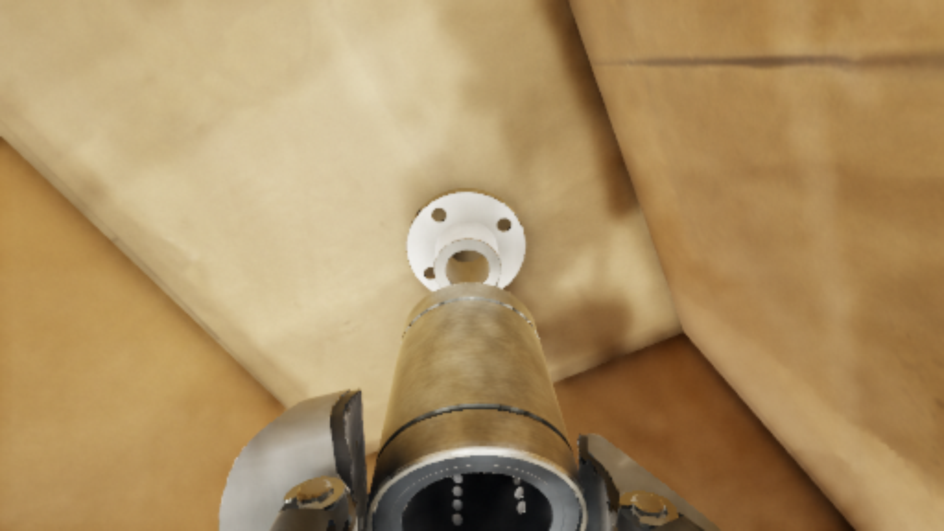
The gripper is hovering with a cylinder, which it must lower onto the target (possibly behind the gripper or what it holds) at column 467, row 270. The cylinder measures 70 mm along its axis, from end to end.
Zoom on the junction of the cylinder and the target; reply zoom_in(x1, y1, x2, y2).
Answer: zoom_in(270, 71, 730, 531)
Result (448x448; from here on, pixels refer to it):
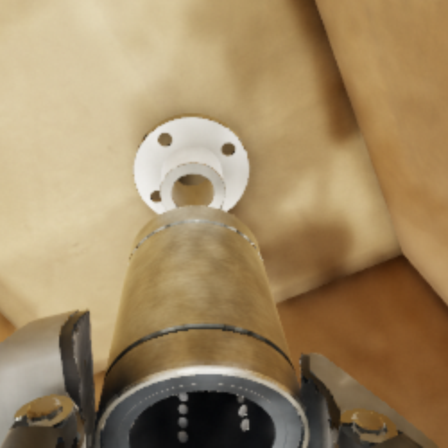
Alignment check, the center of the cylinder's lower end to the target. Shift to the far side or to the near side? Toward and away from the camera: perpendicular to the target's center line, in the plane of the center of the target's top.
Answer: Near side
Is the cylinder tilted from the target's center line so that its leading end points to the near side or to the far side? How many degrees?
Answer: 0°
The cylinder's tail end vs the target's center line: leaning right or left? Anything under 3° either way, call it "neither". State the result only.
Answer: neither
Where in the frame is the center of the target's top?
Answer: [192, 193]
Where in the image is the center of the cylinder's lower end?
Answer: [194, 261]
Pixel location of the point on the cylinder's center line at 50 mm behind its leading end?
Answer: [199, 370]
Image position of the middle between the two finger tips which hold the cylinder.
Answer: [195, 379]
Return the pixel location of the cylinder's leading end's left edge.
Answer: [129, 265]
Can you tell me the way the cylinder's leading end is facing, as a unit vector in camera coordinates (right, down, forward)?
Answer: [-0.03, -0.45, 0.89]
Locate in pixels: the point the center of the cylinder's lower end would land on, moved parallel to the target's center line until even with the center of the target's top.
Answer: [193, 228]
